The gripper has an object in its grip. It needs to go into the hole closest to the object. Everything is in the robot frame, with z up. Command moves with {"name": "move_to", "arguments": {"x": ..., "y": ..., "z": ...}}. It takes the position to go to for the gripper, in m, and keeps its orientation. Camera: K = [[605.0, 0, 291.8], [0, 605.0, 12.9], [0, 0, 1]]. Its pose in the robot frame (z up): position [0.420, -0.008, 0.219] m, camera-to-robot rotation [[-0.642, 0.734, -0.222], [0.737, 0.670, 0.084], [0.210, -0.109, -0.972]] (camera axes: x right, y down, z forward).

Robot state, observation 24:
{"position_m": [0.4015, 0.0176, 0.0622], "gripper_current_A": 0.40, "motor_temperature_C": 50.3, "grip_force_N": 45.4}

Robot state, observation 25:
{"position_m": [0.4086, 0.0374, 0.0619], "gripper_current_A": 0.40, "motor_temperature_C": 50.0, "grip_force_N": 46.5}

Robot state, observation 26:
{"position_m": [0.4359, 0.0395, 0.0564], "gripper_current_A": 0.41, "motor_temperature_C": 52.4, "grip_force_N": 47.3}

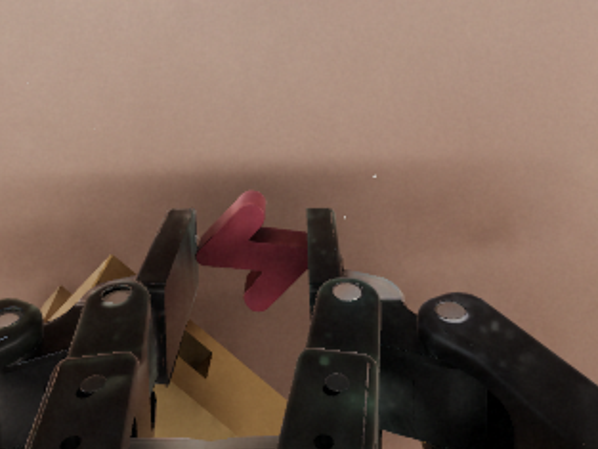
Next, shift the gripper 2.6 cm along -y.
{"name": "move_to", "arguments": {"x": 0.4359, "y": 0.0135, "z": 0.0564}}
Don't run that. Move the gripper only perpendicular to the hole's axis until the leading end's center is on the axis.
{"name": "move_to", "arguments": {"x": 0.4391, "y": 0.0367, "z": 0.0649}}
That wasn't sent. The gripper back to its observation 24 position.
{"name": "move_to", "arguments": {"x": 0.4015, "y": 0.0176, "z": 0.0622}}
